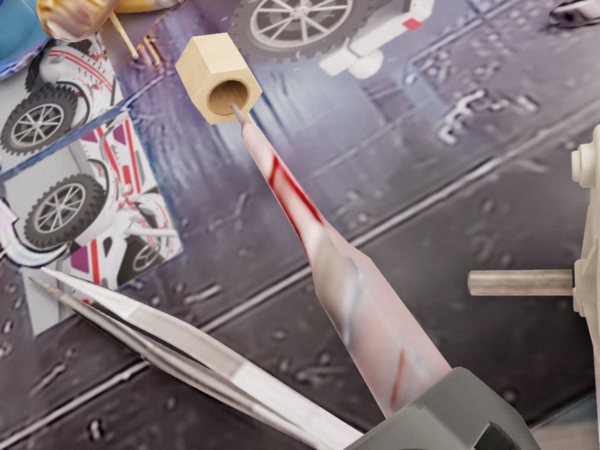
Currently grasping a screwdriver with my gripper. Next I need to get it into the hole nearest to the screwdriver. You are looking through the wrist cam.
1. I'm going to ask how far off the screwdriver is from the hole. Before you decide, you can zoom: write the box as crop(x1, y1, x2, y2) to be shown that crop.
crop(140, 30, 290, 180)
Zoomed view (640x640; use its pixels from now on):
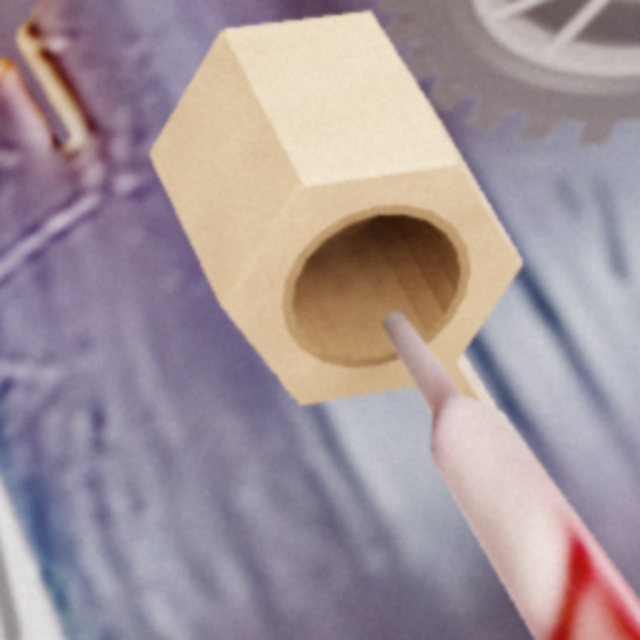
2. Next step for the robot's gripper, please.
Tilt the screwdriver's rear end 4 deg left and 3 deg to the near side, pivoting on its leading end. Then guide it straight in.
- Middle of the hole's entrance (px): [377, 288]
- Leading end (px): [391, 319]
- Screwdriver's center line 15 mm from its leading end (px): [497, 481]
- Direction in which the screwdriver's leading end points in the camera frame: [-0.45, -0.71, 0.55]
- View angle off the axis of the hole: 41 deg
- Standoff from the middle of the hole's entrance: 3.0 mm
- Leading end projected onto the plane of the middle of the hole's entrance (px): [375, 288]
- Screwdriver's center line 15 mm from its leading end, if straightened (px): [477, 480]
